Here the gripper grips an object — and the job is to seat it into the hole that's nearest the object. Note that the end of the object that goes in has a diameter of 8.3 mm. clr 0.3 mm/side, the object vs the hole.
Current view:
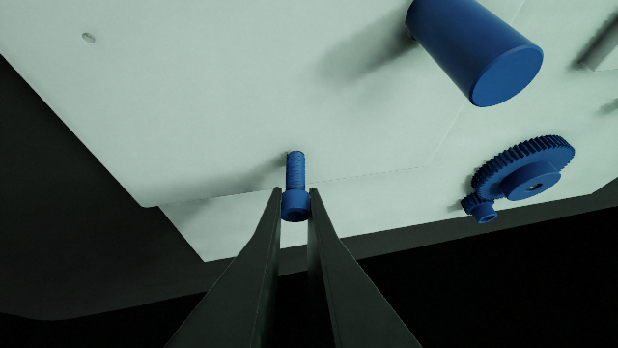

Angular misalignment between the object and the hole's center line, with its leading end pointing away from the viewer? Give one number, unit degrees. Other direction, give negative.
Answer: -1

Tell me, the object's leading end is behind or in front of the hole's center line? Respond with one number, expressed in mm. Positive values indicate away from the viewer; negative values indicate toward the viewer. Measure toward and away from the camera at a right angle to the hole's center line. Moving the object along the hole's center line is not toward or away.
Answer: -3.4

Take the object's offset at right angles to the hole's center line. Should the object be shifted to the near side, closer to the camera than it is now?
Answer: No

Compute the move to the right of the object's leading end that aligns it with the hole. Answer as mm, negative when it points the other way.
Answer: -0.5

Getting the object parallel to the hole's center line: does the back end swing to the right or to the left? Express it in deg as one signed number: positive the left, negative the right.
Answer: -9

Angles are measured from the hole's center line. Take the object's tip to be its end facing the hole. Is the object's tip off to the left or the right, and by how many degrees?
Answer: The right, 9°
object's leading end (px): (295, 157)
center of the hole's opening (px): (294, 157)
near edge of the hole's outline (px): (293, 151)
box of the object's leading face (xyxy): [286, 151, 305, 162]
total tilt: 9°
